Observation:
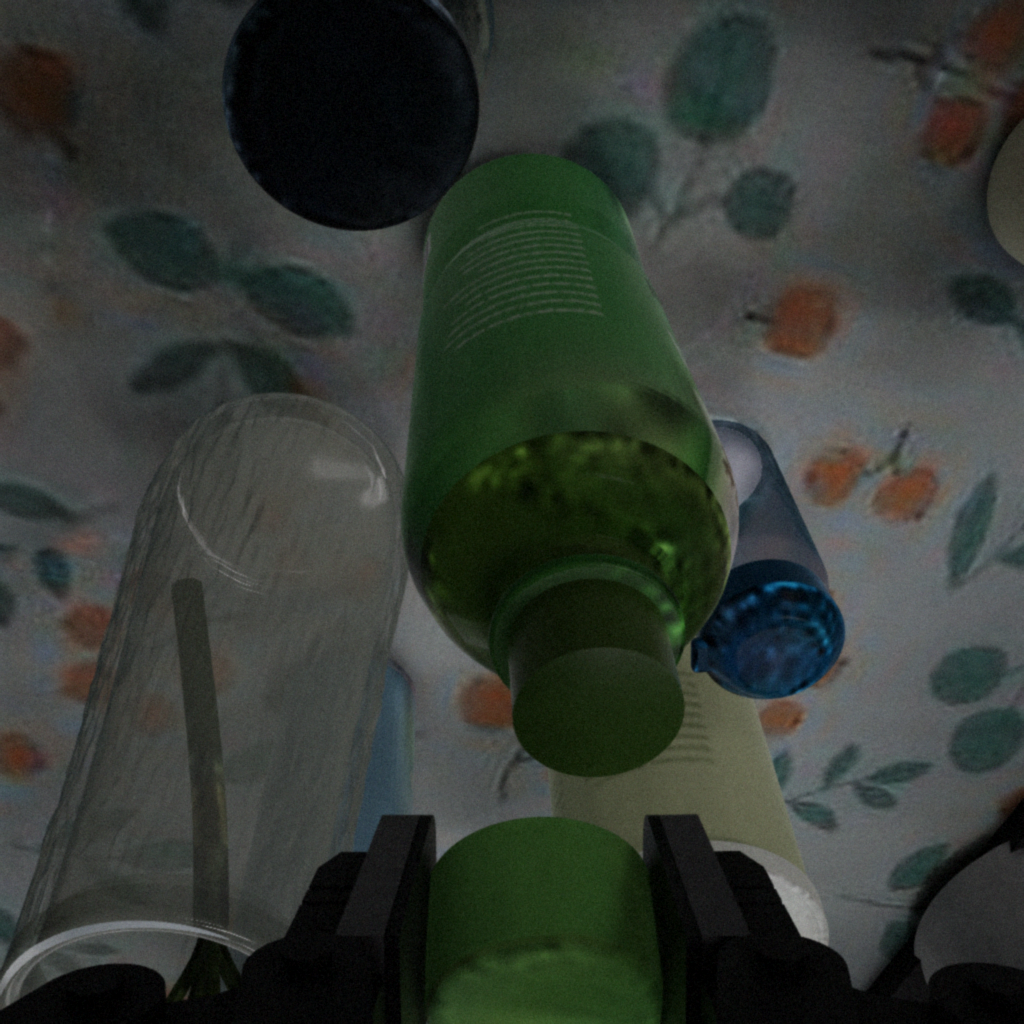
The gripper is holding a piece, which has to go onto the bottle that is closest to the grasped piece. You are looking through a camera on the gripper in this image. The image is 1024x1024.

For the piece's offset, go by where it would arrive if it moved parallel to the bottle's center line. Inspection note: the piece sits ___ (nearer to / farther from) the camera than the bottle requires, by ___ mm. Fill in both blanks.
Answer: Farther from, 2.7 mm
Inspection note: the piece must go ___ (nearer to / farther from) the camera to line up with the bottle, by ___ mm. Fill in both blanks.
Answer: Nearer to, 2.7 mm
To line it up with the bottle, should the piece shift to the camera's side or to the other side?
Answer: the camera's side
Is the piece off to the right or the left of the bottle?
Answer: It's off to the left.
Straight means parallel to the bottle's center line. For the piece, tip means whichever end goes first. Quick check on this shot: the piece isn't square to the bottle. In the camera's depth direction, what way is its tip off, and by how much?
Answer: Toward the camera, 2°
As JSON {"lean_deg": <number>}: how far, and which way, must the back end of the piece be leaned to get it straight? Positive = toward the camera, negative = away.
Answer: {"lean_deg": 2}
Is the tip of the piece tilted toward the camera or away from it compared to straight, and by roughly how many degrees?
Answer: Toward the camera, 2°
